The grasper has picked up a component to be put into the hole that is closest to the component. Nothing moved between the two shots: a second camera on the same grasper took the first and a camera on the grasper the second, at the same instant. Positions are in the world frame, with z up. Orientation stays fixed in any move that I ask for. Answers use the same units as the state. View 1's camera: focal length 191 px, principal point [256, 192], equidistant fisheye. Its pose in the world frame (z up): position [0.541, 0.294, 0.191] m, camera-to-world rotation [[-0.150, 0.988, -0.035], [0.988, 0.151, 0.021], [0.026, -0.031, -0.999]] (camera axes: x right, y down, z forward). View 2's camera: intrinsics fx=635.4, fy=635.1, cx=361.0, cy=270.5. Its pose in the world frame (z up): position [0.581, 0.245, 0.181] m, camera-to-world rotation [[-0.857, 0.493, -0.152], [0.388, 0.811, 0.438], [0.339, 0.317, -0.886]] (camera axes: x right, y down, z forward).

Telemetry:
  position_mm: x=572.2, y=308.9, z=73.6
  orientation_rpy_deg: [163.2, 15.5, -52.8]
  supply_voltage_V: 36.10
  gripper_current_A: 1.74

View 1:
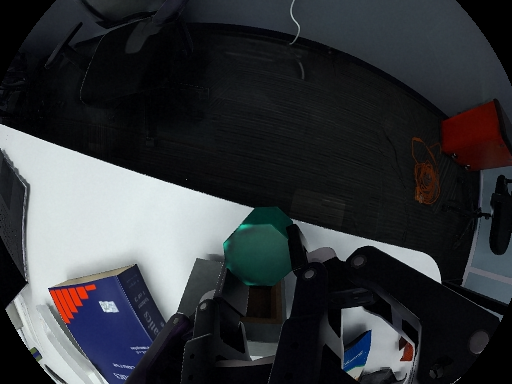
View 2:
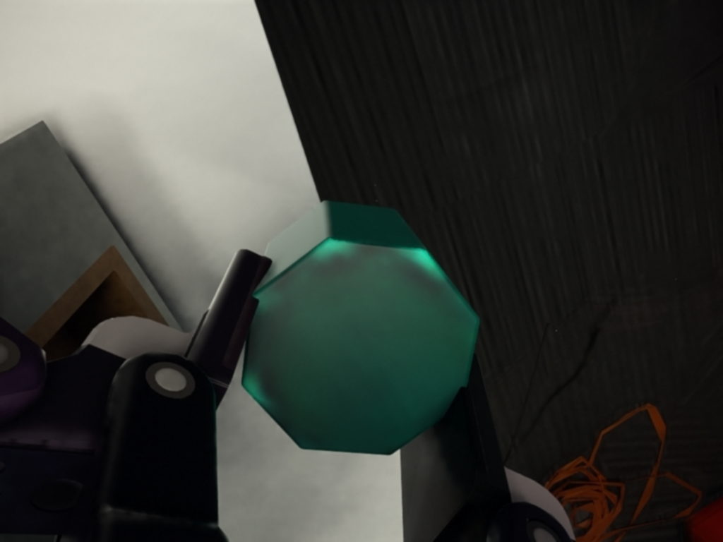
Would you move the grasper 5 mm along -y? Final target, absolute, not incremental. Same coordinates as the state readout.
x=572.2, y=303.9, z=73.6
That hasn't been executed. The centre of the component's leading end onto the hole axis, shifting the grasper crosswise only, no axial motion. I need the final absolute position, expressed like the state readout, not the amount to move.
x=571.5, y=305.3, z=72.4
